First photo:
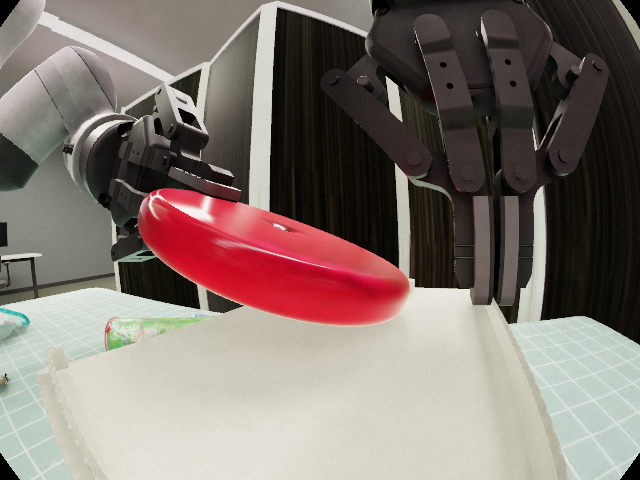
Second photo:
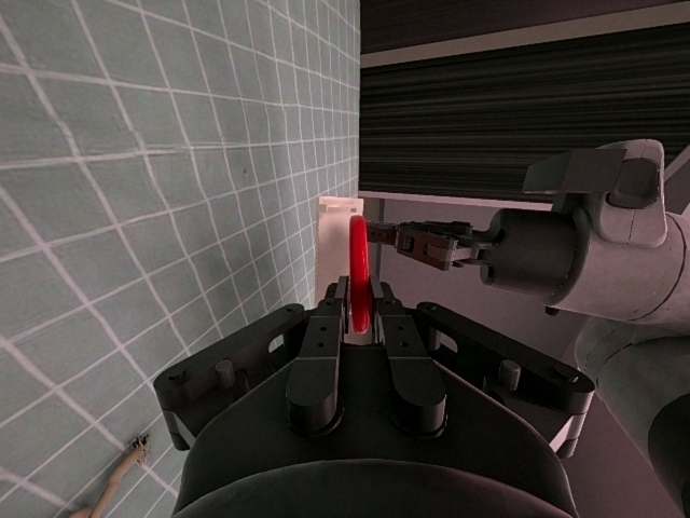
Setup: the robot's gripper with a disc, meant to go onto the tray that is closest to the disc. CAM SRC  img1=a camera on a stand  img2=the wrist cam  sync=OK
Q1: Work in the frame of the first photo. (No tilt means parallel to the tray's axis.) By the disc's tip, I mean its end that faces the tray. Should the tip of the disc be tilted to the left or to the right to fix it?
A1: The tip should be tilted to the right.
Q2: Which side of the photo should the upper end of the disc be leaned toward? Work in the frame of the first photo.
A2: The left.
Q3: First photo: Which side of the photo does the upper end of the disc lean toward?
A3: The right.
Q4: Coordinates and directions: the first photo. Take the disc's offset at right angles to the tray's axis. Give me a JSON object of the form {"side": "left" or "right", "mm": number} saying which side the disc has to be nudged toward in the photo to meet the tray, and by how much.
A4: {"side": "right", "mm": 20.6}
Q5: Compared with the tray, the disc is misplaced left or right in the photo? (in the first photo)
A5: Left
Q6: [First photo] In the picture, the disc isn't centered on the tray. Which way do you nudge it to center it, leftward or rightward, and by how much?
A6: Rightward, 20.6 mm
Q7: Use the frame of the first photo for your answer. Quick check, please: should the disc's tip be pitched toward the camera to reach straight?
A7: Yes
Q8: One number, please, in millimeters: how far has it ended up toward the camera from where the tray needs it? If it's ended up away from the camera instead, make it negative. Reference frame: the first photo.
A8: -24.4 mm
